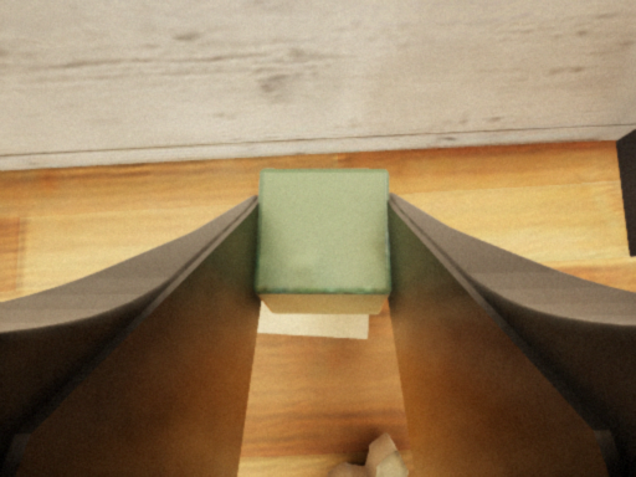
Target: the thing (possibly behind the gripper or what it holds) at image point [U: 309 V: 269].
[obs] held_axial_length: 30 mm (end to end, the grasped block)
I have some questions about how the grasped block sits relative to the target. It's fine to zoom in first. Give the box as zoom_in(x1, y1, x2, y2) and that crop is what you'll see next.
zoom_in(190, 150, 460, 420)
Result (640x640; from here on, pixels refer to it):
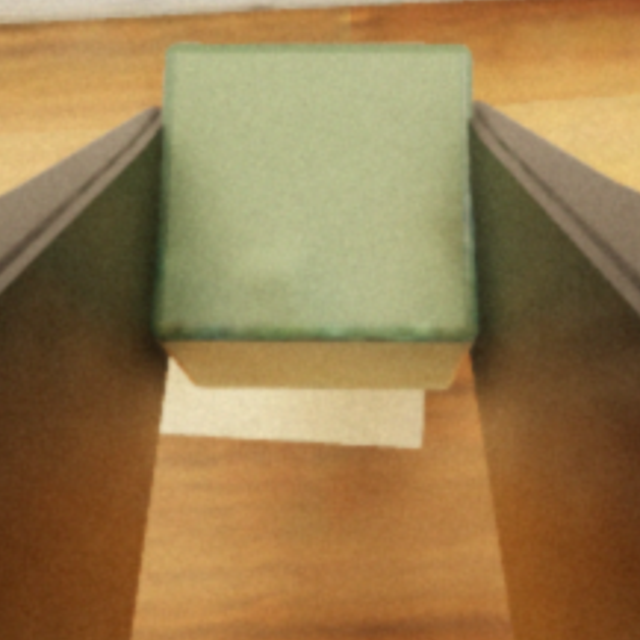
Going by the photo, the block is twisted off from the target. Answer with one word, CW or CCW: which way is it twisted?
CCW
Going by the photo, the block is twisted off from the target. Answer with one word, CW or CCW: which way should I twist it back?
CW
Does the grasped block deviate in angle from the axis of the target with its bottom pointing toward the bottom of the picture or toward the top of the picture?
down
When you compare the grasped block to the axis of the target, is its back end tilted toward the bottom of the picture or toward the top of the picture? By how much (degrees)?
up, 7°
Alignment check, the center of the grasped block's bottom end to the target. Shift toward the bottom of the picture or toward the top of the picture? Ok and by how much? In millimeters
up, 1 mm
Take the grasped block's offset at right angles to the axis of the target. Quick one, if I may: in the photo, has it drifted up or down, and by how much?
Down, 1 mm
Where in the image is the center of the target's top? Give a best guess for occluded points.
(283, 283)
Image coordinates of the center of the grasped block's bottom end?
(322, 265)
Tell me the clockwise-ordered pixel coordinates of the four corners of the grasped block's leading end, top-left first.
(201, 146), (446, 147), (452, 392), (191, 389)
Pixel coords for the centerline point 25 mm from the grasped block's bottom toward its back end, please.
(318, 199)
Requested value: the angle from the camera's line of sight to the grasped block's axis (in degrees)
14°
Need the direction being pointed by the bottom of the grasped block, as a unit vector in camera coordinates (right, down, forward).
[0.03, 0.29, 0.96]
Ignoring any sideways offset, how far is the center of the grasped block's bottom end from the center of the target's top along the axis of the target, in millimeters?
Can't tell exactly when looking along the axis: roughly 19 to 37 mm. A look from the side would help.
